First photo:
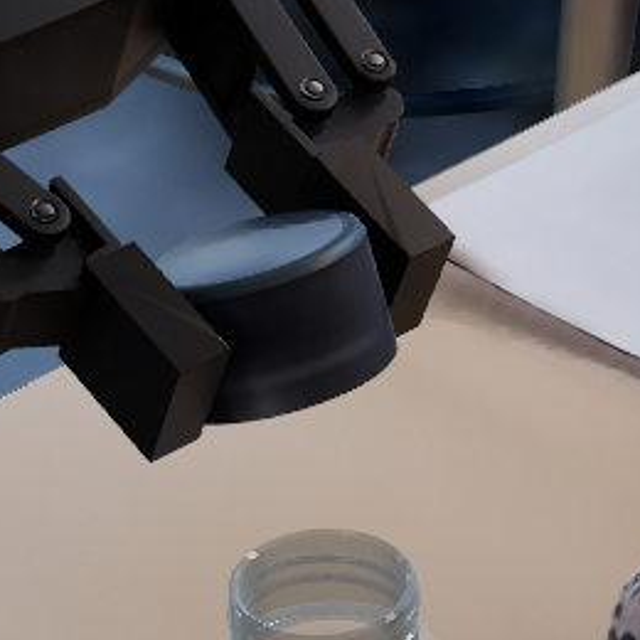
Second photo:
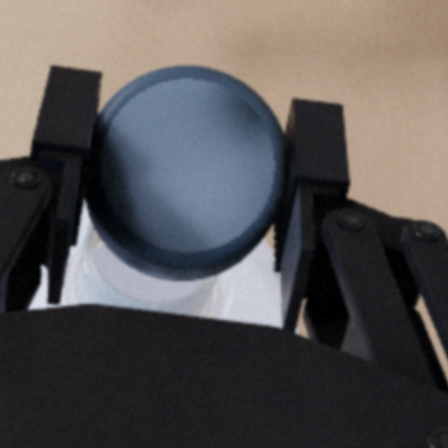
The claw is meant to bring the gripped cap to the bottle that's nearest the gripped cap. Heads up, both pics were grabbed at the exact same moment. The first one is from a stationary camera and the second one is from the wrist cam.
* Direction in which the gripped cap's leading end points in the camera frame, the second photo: [-0.09, 0.28, 0.96]
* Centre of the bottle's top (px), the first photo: (321, 580)
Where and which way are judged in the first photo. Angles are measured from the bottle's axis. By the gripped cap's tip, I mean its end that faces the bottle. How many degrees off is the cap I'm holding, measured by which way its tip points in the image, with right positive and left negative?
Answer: 10°
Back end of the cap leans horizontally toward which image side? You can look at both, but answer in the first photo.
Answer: Left
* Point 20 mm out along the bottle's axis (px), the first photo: (313, 454)
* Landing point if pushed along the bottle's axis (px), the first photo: (294, 575)
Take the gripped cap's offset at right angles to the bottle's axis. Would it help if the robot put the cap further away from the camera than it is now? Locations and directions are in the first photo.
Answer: No
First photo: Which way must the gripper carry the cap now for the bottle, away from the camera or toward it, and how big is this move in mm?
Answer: Toward the camera, 1.7 mm.
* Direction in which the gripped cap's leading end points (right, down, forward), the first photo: [0.27, 0.92, 0.29]
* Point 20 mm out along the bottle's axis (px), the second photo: (166, 191)
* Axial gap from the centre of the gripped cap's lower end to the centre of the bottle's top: 30.7 mm
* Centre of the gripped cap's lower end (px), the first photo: (279, 378)
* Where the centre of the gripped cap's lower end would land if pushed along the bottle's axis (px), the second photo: (161, 261)
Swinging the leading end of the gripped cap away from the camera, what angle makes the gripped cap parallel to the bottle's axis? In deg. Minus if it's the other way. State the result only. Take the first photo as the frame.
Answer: 15
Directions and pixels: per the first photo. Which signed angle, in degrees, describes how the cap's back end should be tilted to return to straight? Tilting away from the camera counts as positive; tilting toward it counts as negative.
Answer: -15°
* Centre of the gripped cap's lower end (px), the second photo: (181, 182)
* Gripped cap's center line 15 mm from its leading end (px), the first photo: (250, 267)
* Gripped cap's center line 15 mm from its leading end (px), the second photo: (187, 166)
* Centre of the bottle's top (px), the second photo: (155, 241)
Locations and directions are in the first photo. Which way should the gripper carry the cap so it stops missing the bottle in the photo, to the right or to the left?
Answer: It should carry it to the right.
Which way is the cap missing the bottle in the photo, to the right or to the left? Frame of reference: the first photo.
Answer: It's missing it to the left.
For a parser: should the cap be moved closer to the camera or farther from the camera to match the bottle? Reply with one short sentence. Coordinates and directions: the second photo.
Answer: It should be moved farther from the camera.
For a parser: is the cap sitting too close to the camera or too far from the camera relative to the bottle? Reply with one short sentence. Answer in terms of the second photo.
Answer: It is too close to the camera.
